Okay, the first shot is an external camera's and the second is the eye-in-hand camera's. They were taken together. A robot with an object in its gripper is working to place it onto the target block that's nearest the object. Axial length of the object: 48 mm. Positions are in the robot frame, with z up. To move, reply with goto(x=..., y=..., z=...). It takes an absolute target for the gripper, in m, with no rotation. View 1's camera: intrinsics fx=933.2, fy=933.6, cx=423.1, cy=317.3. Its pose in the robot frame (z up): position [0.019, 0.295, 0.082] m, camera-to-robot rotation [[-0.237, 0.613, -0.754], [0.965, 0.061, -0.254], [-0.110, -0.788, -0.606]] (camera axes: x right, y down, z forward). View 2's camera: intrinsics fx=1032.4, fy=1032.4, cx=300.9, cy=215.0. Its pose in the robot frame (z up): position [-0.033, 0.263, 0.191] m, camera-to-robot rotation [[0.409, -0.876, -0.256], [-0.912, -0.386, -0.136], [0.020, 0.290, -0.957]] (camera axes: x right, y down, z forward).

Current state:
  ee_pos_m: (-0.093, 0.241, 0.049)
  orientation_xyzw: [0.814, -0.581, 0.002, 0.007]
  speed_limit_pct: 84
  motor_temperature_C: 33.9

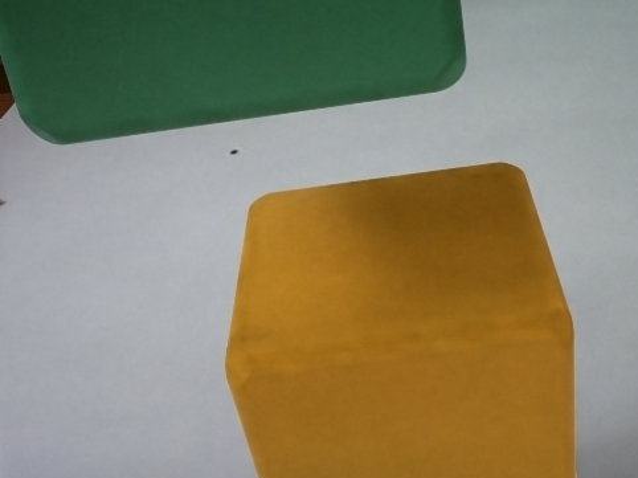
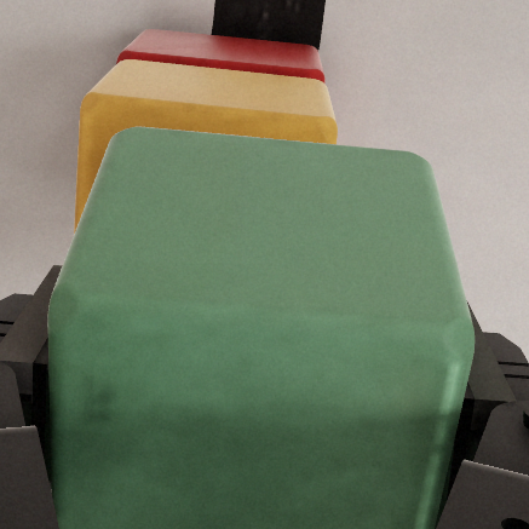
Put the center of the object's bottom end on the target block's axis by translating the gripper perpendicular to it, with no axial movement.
goto(x=-0.101, y=0.251, z=0.049)
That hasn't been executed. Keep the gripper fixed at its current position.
goto(x=-0.093, y=0.241, z=0.049)
